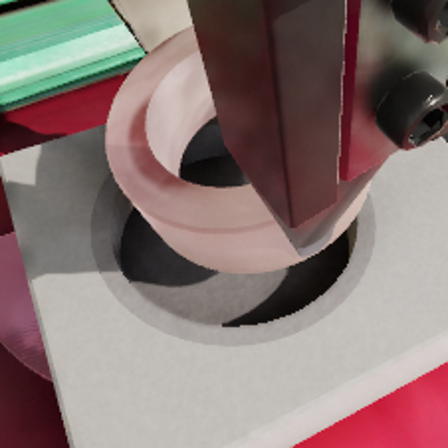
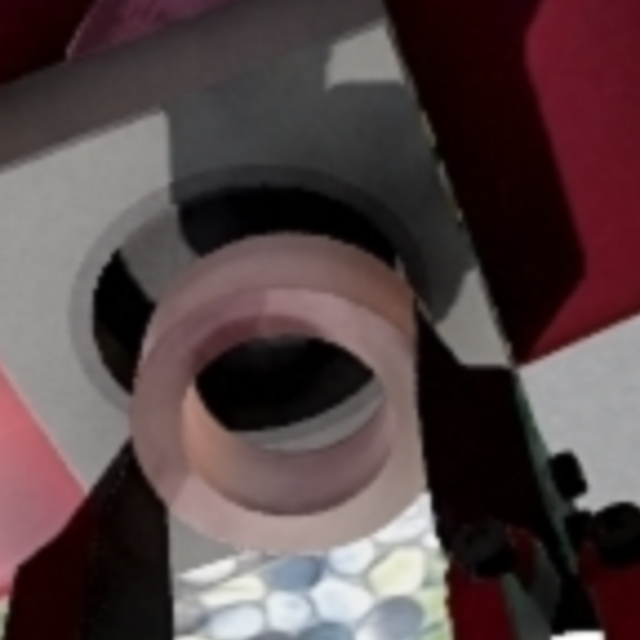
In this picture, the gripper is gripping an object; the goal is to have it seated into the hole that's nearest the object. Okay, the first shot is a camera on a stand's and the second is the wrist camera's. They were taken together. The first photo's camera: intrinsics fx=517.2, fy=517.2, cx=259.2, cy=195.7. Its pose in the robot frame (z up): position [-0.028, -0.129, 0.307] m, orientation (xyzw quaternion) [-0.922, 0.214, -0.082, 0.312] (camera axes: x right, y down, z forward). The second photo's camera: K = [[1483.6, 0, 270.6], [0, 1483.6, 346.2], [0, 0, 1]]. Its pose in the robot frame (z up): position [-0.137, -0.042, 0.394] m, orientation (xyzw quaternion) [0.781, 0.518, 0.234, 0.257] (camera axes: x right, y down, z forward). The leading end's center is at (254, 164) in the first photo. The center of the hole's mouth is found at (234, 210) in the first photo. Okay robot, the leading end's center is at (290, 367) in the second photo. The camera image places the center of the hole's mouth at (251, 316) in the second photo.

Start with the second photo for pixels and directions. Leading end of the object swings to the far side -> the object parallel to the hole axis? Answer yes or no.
No
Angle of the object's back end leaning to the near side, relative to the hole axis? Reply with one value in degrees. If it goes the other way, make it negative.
12.7
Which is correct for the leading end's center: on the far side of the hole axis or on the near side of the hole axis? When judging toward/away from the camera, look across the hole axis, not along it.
Far side
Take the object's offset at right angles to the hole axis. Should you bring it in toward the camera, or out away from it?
In toward the camera
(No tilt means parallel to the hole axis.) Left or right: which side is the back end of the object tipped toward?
Left
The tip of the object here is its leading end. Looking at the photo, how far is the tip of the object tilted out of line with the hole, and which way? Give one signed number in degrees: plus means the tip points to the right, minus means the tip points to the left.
6.1°
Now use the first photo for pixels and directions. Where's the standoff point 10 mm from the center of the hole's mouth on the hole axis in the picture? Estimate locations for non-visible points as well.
(233, 175)
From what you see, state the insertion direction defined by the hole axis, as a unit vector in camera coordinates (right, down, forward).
[-0.02, 0.61, 0.79]
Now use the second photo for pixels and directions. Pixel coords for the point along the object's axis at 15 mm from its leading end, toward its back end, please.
(287, 422)
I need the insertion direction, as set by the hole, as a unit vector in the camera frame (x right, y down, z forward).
[-0.10, -0.64, 0.76]
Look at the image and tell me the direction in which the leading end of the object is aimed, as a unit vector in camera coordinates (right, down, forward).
[0.03, -0.48, 0.88]
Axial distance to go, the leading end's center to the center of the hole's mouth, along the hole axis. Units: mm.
6.8 mm
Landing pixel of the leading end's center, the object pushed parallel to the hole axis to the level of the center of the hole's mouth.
(285, 336)
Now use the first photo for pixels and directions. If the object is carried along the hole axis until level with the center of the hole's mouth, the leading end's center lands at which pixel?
(253, 187)
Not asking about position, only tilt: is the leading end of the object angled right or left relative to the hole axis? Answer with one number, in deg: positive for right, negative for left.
11.3
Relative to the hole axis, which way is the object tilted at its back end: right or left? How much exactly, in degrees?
Left, 11.3°
